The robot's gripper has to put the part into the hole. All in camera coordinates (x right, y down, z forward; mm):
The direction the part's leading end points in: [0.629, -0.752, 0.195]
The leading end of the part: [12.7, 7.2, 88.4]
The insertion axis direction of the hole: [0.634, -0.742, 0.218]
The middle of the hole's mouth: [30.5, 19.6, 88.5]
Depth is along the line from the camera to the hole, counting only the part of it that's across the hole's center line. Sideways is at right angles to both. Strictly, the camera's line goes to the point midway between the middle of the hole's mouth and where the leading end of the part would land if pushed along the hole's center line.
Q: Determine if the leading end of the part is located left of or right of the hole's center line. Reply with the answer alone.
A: left

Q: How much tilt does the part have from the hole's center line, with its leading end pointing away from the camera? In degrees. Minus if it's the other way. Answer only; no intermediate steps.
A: -1

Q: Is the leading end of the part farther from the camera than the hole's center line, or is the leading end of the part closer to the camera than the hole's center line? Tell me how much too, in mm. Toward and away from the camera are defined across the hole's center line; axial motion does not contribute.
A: closer, 6 mm
